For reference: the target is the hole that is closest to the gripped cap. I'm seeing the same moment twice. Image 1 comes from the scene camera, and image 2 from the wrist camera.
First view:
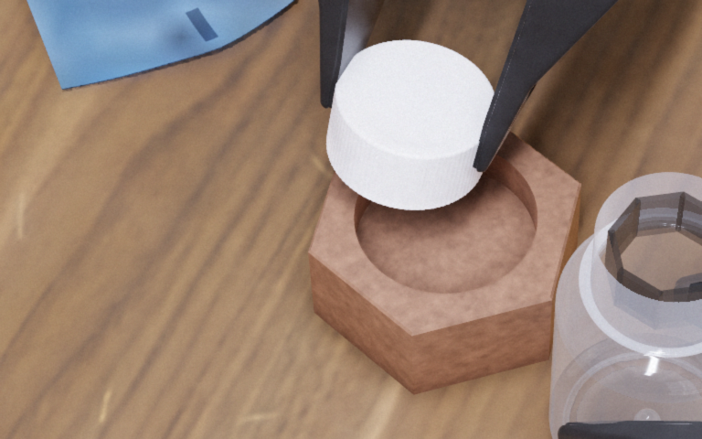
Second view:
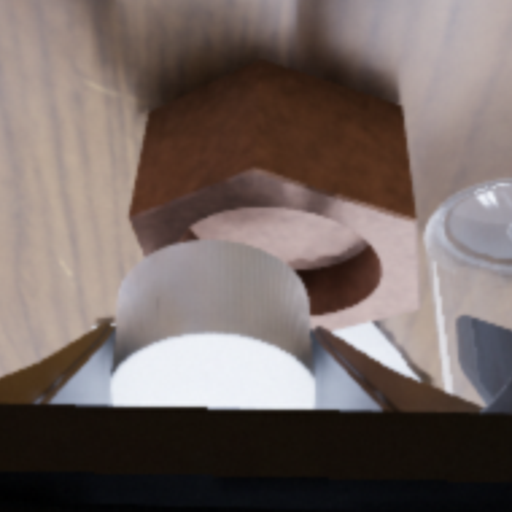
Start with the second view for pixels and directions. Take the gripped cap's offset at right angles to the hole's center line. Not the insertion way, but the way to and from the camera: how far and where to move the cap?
5.6 mm farther from the camera
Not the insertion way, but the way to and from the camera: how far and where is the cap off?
5.6 mm too close to the camera
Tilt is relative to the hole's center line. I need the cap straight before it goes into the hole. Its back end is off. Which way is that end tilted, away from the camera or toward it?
Toward the camera.
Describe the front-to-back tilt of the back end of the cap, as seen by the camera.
Leaning toward the camera
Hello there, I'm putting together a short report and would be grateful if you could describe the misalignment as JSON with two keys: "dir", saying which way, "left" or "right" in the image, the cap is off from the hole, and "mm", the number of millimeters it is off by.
{"dir": "left", "mm": 12.5}
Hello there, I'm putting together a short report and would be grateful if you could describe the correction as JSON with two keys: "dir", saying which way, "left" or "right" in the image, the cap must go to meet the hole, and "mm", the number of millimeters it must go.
{"dir": "right", "mm": 12.5}
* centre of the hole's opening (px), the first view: (445, 216)
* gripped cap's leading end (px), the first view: (405, 150)
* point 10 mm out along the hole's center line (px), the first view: (445, 191)
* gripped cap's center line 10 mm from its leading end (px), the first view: (411, 120)
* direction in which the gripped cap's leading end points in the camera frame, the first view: [-0.12, 0.65, 0.75]
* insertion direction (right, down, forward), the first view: [0.04, 0.56, 0.82]
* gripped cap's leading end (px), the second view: (212, 305)
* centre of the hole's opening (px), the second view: (277, 266)
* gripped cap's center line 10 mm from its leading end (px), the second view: (212, 357)
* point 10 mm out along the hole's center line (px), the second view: (275, 316)
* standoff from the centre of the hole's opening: 12.2 mm
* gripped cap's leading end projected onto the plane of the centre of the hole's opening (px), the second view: (218, 244)
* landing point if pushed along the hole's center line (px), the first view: (406, 180)
